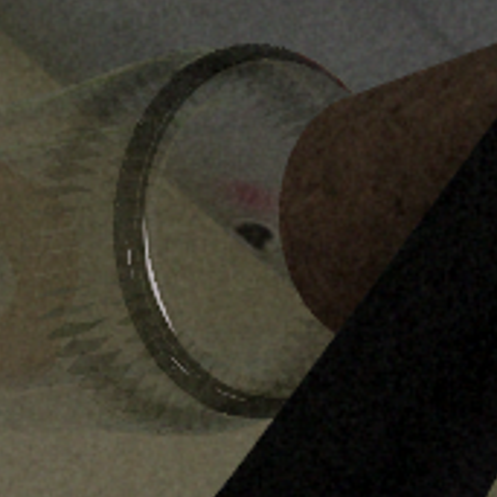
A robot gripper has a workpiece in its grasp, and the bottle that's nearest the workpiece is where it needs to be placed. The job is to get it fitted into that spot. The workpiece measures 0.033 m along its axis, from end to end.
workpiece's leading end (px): (366, 218)
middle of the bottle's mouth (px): (281, 223)
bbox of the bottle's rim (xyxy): [160, 78, 387, 373]
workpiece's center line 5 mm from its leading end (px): (417, 211)
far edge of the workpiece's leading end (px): (452, 204)
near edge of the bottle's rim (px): (159, 242)
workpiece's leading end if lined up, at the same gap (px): (404, 203)
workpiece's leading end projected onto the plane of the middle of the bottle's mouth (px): (243, 238)
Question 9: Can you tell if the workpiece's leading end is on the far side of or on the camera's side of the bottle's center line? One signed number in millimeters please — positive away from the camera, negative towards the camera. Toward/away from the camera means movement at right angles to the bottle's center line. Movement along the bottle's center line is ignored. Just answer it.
-3.7
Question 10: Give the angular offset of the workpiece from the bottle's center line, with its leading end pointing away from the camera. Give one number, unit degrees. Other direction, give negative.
0
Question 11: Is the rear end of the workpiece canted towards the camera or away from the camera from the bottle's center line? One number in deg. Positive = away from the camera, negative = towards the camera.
0
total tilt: 1 degree
